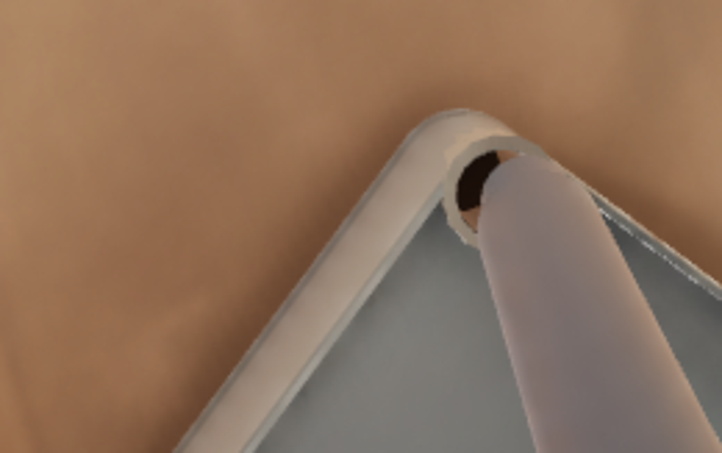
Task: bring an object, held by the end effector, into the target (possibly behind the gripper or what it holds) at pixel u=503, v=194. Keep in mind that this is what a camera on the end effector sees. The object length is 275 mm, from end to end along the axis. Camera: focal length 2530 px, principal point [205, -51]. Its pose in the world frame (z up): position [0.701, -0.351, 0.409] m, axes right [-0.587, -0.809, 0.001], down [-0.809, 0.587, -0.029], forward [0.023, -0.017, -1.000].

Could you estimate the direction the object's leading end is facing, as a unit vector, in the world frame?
[0.09, -0.12, -0.99]

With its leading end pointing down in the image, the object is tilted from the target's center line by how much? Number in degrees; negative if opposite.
-8

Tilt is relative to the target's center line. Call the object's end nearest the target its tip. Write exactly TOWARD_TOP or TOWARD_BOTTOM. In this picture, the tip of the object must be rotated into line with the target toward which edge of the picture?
TOWARD_BOTTOM

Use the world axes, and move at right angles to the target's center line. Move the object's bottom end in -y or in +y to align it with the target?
+y

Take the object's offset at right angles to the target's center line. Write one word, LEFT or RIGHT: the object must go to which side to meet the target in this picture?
LEFT

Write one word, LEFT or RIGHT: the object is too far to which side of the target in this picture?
RIGHT

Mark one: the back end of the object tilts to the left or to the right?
left

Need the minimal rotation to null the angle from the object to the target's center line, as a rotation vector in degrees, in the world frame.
[7, 5, 0]
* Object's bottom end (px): [527, 201]
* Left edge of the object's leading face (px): [480, 200]
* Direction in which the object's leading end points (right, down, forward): [0.04, -0.11, 0.99]
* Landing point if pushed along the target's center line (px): [521, 197]
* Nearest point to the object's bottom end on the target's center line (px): [508, 198]
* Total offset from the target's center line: 2.6 mm
